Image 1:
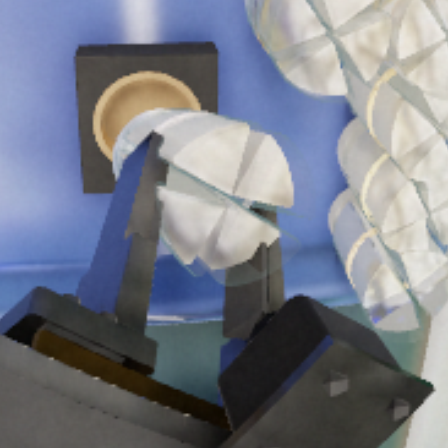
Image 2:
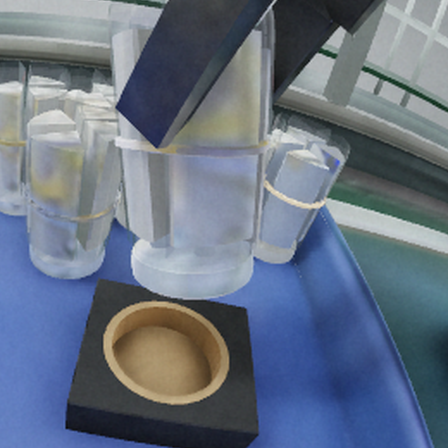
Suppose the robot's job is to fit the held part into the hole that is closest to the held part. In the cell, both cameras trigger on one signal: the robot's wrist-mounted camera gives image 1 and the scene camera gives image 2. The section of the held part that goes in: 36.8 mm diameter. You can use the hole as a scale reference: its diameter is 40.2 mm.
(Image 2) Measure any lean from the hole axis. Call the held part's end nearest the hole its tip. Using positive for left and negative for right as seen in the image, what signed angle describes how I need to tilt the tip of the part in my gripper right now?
16.9°
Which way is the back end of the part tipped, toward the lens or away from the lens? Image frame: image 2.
Away from the lens
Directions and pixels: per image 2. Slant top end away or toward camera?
toward
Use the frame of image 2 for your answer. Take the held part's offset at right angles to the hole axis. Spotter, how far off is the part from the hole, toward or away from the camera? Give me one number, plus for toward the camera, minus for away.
-4 mm
